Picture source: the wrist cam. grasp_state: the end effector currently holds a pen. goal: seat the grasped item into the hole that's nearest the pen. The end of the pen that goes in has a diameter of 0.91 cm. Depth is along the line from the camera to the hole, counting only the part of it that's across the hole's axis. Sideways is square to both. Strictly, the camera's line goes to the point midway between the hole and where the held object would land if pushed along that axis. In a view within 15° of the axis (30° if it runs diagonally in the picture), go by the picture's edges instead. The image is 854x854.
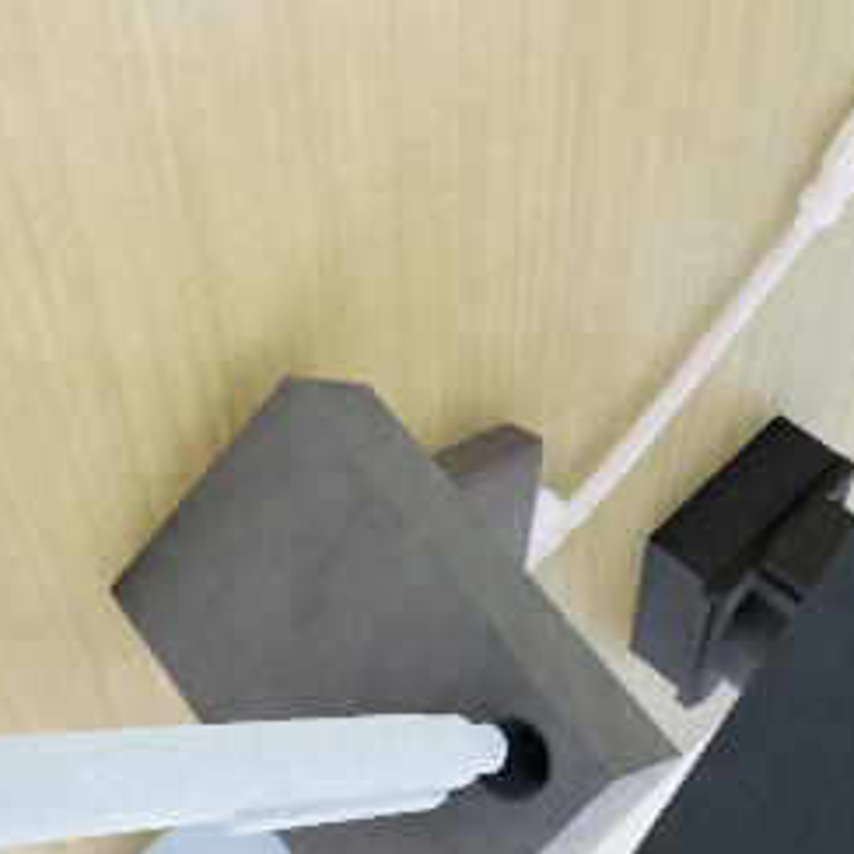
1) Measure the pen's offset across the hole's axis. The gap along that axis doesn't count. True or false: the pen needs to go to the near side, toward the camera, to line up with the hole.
True
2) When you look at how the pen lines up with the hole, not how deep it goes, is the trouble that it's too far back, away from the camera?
Yes
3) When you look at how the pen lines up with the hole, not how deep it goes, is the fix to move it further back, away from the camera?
No
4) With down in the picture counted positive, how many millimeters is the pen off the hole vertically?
-2.3 mm
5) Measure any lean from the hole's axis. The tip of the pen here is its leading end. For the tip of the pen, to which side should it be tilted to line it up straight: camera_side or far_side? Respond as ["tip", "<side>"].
["tip", "far_side"]
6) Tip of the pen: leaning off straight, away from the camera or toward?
Toward
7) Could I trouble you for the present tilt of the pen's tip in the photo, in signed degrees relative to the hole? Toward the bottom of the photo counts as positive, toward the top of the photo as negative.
+5.9°
